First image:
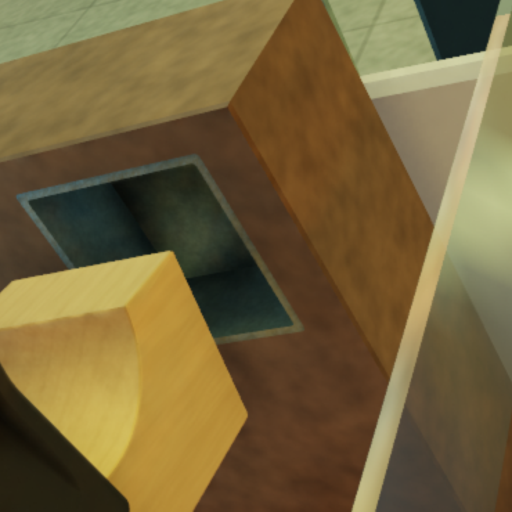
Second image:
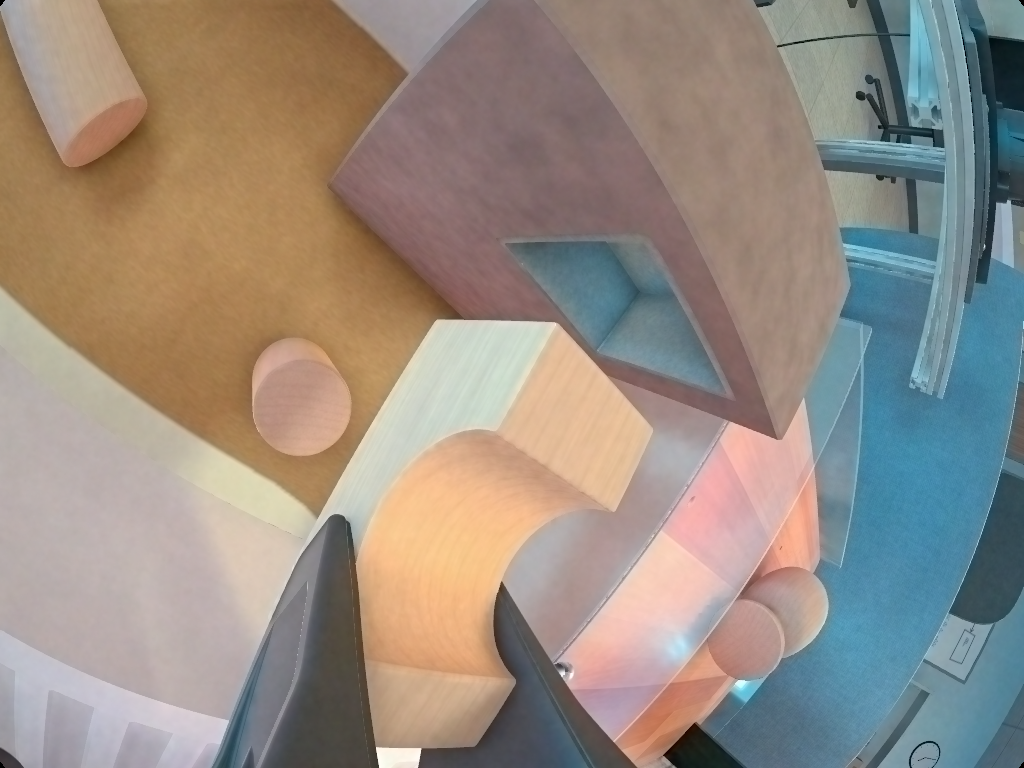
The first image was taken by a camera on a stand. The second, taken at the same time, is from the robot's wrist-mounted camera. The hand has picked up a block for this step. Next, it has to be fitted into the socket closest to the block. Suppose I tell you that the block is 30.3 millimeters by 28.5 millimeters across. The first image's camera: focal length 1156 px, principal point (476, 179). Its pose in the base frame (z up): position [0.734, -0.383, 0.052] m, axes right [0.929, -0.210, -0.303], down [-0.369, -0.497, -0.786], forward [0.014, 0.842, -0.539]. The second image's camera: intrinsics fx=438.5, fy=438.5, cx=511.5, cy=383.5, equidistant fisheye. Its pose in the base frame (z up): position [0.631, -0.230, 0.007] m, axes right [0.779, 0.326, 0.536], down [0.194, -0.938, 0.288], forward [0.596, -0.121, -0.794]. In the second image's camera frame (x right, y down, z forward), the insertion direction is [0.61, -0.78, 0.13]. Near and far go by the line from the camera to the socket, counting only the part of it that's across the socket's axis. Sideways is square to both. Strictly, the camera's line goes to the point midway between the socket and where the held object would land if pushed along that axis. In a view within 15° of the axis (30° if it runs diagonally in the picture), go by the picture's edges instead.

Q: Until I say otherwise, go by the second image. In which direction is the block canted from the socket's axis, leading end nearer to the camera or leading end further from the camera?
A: Further
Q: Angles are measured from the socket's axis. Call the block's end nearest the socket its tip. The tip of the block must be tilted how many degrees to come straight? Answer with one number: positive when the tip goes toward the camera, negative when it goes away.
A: +6°
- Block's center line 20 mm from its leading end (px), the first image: (67, 431)
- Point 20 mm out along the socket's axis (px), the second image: (540, 408)
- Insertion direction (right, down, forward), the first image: [0.18, -0.60, 0.78]
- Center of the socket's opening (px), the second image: (613, 313)
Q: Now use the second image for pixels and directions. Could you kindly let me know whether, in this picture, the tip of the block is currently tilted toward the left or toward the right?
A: The tip is tilted toward the left.
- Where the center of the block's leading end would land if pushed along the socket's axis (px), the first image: (169, 283)
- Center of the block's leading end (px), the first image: (132, 348)
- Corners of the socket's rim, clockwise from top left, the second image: (503, 243), (643, 241), (727, 394), (595, 352)
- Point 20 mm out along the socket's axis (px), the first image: (109, 353)
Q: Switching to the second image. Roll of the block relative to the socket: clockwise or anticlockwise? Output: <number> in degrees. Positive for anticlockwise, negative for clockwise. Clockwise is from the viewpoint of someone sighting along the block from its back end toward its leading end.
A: -2
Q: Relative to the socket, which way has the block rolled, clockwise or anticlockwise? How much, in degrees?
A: Clockwise, 2 deg
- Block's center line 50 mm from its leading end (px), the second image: (392, 638)
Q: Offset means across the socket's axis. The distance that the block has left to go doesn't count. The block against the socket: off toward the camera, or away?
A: away
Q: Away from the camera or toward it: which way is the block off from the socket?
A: away
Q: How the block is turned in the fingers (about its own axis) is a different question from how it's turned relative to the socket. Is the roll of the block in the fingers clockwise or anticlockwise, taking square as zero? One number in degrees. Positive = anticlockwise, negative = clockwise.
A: -5
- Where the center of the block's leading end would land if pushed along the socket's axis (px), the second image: (593, 305)
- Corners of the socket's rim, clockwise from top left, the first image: (26, 200), (194, 162), (294, 325), (135, 350)
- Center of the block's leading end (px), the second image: (542, 371)
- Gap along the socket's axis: 1.46 cm
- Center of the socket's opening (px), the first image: (162, 264)
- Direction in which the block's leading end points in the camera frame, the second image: [0.48, -0.84, 0.24]
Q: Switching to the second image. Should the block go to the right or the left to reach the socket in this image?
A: The right
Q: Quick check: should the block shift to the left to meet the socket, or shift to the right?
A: It should shift to the right.
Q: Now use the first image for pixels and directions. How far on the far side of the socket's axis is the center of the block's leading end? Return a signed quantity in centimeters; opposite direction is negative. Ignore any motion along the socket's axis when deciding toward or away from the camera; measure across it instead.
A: 0.35
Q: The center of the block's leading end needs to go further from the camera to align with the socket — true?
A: No
